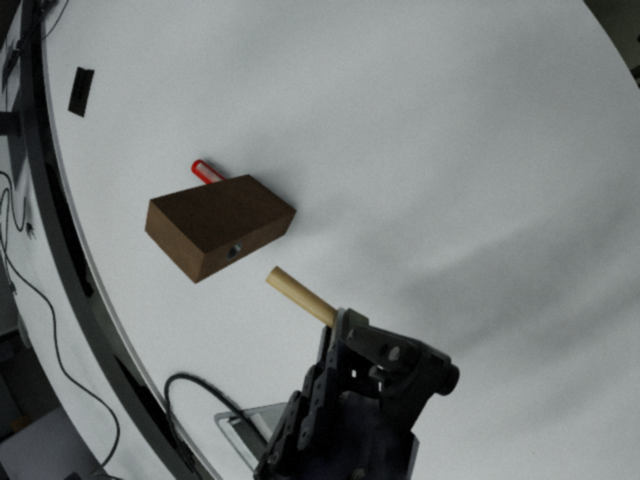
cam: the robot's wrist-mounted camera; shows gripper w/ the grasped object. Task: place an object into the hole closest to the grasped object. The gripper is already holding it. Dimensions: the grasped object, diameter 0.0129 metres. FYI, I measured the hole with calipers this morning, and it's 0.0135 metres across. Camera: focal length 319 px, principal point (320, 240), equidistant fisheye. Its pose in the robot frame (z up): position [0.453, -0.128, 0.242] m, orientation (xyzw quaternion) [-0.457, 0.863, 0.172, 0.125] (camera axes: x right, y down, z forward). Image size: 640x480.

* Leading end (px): (271, 273)
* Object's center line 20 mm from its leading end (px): (296, 291)
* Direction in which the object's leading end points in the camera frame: [-0.81, -0.58, 0.08]
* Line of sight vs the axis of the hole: 68°
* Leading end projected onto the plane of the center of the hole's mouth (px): (238, 245)
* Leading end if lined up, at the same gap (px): (266, 279)
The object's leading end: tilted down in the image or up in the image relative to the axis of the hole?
Down
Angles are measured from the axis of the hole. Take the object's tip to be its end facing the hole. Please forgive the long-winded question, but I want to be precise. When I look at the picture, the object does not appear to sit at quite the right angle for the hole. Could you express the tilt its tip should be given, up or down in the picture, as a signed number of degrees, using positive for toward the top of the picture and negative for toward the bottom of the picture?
+4°
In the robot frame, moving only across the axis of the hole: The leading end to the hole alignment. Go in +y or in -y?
+y
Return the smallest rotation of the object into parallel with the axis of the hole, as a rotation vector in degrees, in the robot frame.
[-3, 7, 1]
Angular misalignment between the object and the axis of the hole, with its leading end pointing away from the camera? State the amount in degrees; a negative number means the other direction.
-6
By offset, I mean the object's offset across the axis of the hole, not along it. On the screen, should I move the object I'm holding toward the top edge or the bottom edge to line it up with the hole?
bottom
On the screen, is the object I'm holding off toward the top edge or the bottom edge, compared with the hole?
top
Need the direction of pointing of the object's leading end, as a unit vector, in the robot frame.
[0.93, 0.33, 0.13]
